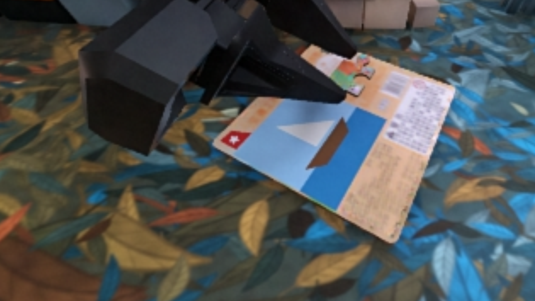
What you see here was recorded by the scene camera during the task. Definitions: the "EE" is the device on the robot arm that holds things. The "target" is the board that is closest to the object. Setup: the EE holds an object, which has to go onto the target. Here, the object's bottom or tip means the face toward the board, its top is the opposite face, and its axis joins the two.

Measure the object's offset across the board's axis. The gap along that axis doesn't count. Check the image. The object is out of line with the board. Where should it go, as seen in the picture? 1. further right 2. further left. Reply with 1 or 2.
2
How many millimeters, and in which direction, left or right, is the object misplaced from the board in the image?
2.7 mm, right
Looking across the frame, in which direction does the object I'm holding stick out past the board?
To the right.
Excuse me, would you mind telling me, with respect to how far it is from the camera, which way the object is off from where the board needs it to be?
Too far from the camera
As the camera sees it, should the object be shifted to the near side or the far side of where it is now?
the near side
